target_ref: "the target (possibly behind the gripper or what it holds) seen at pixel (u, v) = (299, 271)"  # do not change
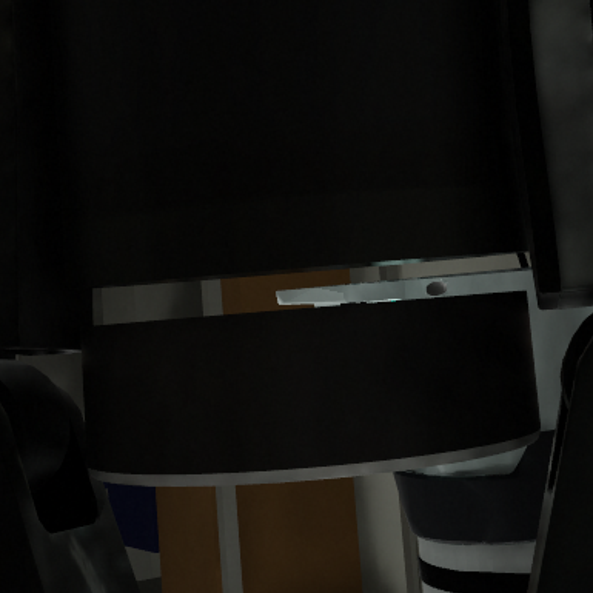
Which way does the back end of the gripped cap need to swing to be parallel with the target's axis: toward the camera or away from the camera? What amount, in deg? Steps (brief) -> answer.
If it were straight, the gripped cap would be seen about 91° from end-on
It's seen about 90° from end-on
Its back end leans 91 - 90 = 1° toward the camera, so its leading end points away from the camera
Final answer: Away, 1 degree

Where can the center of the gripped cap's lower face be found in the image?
(304, 308)

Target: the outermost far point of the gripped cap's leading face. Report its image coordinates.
(304, 309)

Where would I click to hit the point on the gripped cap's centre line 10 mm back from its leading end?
(313, 420)

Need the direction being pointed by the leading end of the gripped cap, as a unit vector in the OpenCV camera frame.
[-0.08, -0.99, 0.15]

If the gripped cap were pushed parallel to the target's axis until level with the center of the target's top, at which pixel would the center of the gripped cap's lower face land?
(301, 271)

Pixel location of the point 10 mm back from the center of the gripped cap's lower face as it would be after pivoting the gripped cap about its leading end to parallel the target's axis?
(313, 420)
